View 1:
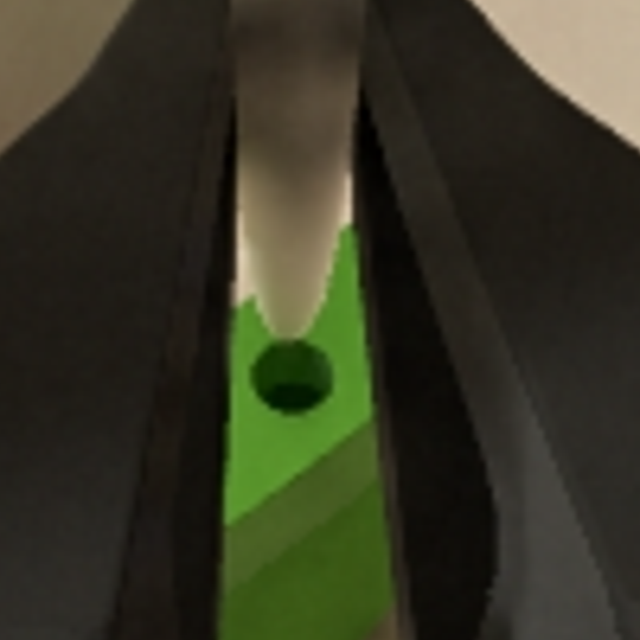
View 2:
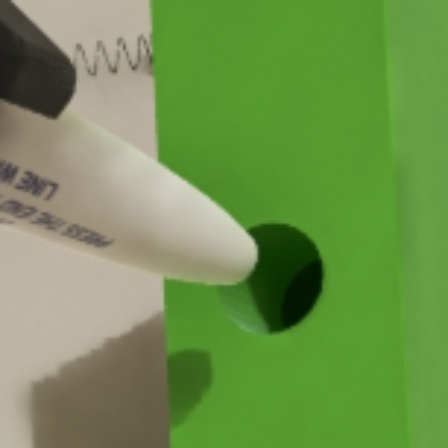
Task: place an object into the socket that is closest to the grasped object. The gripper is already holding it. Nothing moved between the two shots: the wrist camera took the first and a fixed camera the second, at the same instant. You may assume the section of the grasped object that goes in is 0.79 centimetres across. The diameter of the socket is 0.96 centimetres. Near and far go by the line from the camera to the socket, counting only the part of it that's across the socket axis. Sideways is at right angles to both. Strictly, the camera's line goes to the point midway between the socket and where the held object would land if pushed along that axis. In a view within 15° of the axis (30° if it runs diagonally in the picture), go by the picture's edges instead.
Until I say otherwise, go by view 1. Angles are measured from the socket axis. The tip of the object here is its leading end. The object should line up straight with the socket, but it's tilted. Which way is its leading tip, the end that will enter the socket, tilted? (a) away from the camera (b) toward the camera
a
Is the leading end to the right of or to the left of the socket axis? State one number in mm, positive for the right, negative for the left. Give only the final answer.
0
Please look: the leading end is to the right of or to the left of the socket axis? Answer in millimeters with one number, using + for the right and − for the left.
0
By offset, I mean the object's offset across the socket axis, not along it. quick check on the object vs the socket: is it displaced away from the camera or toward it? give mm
away from the camera, 2 mm
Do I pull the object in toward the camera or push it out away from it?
Pull it in toward the camera, 2 mm.
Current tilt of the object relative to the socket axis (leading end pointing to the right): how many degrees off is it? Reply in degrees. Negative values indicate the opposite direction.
-1
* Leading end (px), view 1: [287, 322]
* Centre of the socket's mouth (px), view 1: [292, 376]
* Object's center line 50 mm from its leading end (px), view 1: [293, 120]
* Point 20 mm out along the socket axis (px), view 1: [291, 314]
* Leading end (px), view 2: [232, 258]
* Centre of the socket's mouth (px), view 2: [269, 278]
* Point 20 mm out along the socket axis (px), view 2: [180, 235]
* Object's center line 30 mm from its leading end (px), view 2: [60, 178]
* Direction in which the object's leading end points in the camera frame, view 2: [0.51, 0.10, 0.86]
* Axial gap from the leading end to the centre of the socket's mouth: 13 mm
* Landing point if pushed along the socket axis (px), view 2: [288, 285]
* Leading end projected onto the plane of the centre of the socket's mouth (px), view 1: [288, 362]
